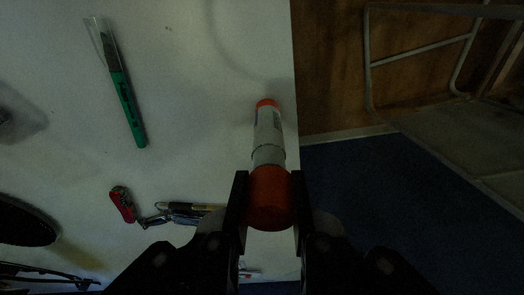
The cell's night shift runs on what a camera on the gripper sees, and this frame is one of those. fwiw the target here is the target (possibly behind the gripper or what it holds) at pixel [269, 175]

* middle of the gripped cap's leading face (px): (270, 180)
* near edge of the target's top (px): (268, 163)
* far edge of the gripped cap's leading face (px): (270, 194)
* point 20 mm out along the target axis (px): (270, 200)
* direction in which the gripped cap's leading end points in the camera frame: [0.06, -0.65, 0.76]
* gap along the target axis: 12.1 mm
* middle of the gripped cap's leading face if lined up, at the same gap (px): (269, 190)
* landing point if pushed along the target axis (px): (269, 166)
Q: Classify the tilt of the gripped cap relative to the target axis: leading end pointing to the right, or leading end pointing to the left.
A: right
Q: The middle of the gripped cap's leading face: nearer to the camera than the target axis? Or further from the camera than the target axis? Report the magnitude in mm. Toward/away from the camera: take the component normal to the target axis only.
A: nearer, 8.8 mm
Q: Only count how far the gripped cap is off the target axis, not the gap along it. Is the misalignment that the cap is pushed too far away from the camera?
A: No
